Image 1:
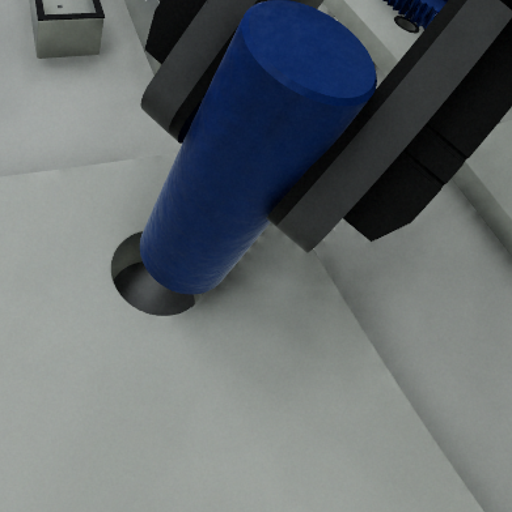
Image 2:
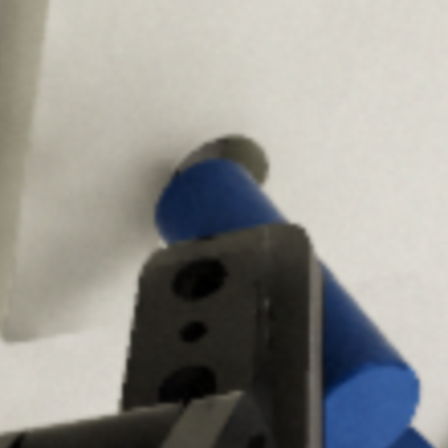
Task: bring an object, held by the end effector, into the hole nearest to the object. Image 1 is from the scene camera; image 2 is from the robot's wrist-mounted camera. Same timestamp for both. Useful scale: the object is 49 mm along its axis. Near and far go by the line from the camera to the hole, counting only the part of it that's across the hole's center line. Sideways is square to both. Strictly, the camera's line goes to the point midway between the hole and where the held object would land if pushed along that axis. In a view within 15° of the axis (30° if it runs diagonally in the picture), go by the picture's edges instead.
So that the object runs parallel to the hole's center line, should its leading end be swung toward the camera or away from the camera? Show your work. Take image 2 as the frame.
If it were straight, the object would be seen about 47° from end-on
It's seen about 40° from end-on
Its tail end leans 47 - 40 = 7° toward the camera, so its leading end points away from the camera
Answer: toward
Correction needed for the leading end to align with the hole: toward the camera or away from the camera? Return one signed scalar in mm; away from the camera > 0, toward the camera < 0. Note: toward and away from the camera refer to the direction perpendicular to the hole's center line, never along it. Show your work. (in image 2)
Image 2: leading end at [204, 204], hole at [218, 184]
Image 1: leading end at [184, 253], hole at [159, 270]
Let g be the gap along the axis, d the offset away from image 2's camera, and s the offset to the right in image 2
s ≈ -3.5 mm
In image 2 it looks 1.0 mm out along the axis: 0.72 g + 0.69 d + 0.01 s = 1.0
In image 1 it looks 3.3 mm across the axis (right is positive): -0.96 d - 0.27 s = 3.3
Solving: g = 3.8 mm, d = -2.5 mm
Answer: +2.5
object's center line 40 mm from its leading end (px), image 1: [280, 99]
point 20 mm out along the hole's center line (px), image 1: [176, 208]
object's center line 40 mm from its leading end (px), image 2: [331, 372]
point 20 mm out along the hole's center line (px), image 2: [283, 266]
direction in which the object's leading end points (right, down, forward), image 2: [-0.45, -0.54, 0.72]
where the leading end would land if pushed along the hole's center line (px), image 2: [193, 190]
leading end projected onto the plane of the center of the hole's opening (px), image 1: [180, 263]
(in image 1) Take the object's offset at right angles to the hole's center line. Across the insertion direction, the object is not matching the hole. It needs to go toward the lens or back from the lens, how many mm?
Toward the lens, 2.8 mm.
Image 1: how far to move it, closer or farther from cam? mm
closer, 2.8 mm
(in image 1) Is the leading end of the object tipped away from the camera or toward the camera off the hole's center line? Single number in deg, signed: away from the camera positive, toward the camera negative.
+1
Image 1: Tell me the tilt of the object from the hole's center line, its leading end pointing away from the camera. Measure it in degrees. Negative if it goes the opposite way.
+1
